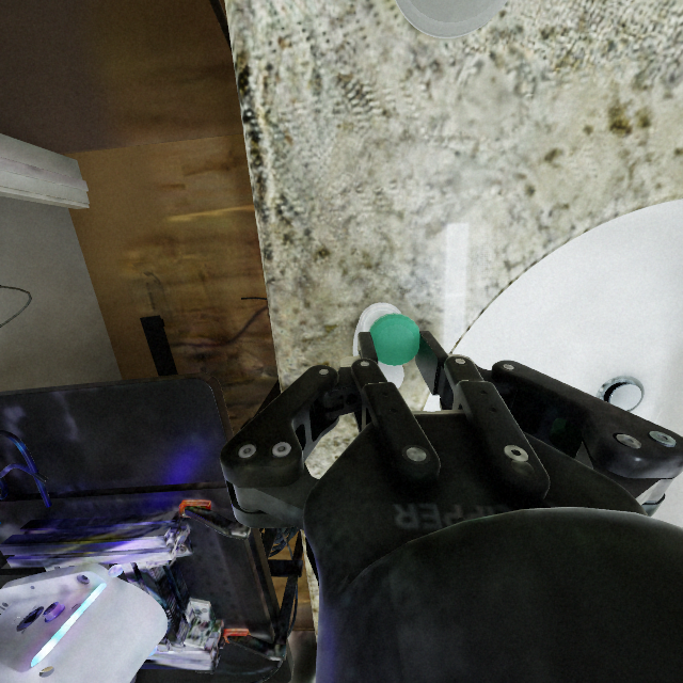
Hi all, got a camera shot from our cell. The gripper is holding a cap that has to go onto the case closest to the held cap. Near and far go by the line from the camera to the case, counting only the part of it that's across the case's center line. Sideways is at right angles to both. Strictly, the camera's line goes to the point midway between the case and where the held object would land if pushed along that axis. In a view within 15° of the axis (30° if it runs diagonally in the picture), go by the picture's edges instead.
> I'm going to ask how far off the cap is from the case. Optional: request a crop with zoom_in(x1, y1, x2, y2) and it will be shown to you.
zoom_in(340, 270, 450, 380)
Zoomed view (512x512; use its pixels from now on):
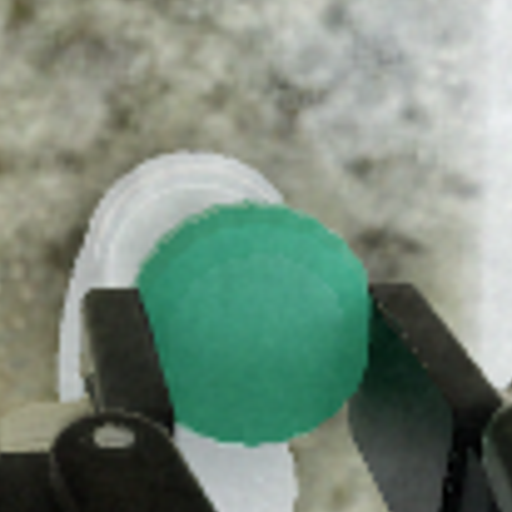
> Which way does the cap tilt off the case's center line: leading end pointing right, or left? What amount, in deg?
left, 1 degree
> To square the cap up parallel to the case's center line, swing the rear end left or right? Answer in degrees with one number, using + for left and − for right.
1
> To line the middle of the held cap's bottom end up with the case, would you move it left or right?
left
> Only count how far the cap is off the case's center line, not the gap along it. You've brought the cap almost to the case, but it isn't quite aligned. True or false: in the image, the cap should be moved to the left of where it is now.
True
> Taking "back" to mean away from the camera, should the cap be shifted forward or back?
forward
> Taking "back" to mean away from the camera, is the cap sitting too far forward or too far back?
too far back
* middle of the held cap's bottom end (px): x=245, y=319
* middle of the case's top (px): x=195, y=271
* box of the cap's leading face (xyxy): [123, 198, 369, 434]
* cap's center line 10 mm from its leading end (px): x=256, y=339
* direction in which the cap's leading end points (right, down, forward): [0.05, -0.27, 0.96]
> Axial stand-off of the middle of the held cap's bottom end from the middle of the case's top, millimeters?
Can't tell exactly when looking along the axis: roughly 0 to 15 mm. A side view would settle it.
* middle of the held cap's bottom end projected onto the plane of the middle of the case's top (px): x=239, y=305
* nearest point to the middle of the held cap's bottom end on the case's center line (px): x=199, y=283
